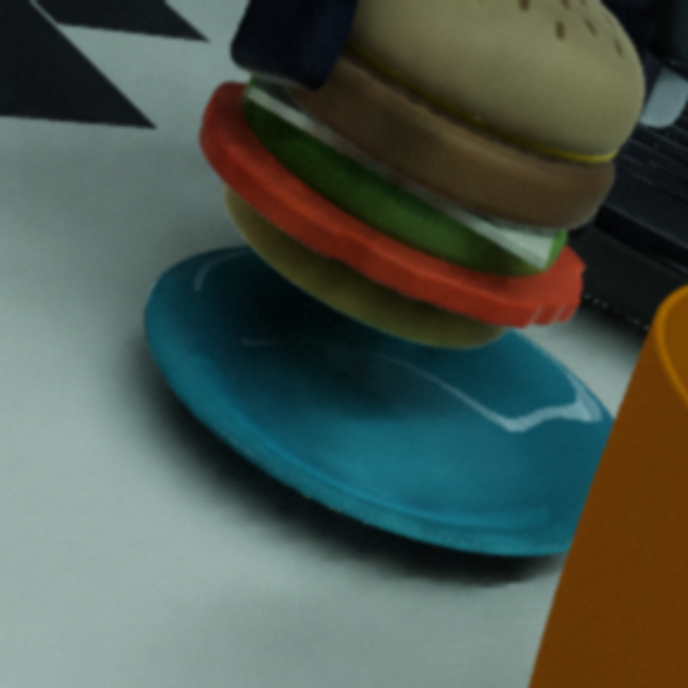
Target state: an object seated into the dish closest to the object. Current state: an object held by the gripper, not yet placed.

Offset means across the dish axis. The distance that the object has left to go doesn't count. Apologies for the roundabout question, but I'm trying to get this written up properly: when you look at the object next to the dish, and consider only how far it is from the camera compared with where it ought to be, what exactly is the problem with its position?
It's too far from the camera
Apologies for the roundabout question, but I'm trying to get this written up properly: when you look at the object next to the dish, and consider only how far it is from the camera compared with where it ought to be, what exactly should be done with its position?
Move it closer to the camera
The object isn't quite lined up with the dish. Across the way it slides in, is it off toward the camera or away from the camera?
away
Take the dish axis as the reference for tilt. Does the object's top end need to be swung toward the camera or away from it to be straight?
The top end needs to be swung toward the camera.
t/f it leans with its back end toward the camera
false
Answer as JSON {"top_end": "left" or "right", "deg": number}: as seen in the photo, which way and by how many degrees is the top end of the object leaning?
{"top_end": "right", "deg": 5}
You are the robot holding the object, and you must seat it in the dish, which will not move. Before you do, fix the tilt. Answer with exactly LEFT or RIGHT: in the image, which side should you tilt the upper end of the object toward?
LEFT
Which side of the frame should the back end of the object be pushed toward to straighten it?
Left
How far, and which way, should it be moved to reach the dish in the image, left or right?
16 mm right
